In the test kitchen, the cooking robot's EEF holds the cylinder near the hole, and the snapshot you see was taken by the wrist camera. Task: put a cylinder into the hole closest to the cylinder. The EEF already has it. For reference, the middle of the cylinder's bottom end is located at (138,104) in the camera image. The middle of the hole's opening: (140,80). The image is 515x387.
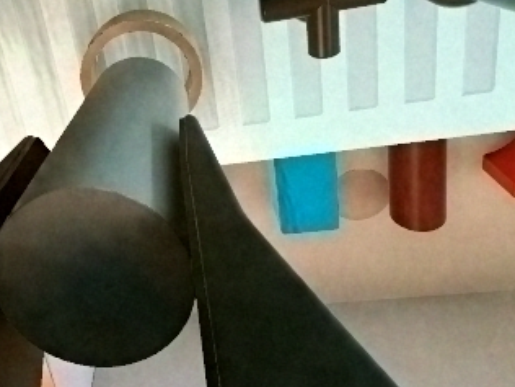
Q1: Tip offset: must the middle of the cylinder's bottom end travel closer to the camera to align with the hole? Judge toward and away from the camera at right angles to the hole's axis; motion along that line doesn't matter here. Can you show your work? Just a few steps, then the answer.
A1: Leading end at (138,104), hole at (140,80)
Gap along the axis ≈ 16.7 mm
Pushed straight in, it lands at (141,84)
Its miss has a component of 4.1 px farther from the camera
Scale that way ≈ 2.85 px/mm
Offset = 4.1 / 2.85 = 1.4 mm
Final answer: yes
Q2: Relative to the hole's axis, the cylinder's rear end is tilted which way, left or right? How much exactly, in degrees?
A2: 2° left
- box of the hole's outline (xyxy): [91, 31, 190, 125]
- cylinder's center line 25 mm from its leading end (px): (131,131)
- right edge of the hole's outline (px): (190,87)
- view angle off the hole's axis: 20°
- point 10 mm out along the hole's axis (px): (139,91)
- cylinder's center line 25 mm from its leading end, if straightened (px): (133,142)
